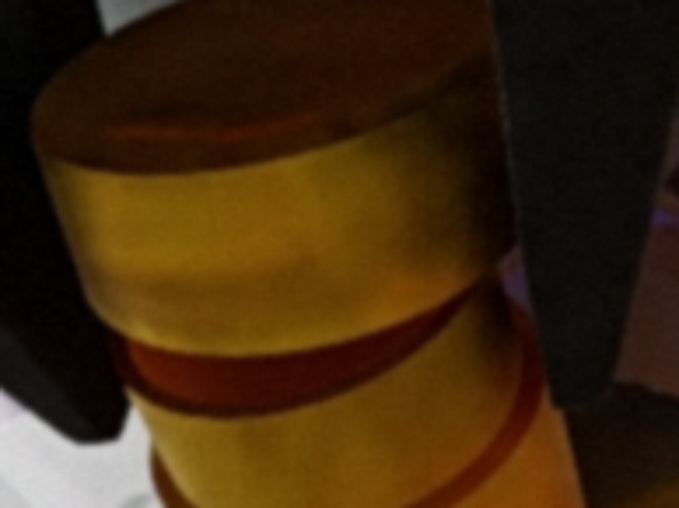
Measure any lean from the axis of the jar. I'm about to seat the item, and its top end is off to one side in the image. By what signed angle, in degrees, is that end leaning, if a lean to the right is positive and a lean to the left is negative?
6°
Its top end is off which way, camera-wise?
Away from the camera.
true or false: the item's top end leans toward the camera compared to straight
false
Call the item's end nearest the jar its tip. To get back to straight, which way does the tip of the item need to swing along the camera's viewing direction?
Away from the camera
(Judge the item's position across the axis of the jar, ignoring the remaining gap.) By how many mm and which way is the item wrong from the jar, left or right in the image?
2.2 mm right
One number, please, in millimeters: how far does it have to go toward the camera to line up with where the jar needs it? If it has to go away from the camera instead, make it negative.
+1.2 mm
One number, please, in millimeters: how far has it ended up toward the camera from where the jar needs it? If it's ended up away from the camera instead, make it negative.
-1.2 mm
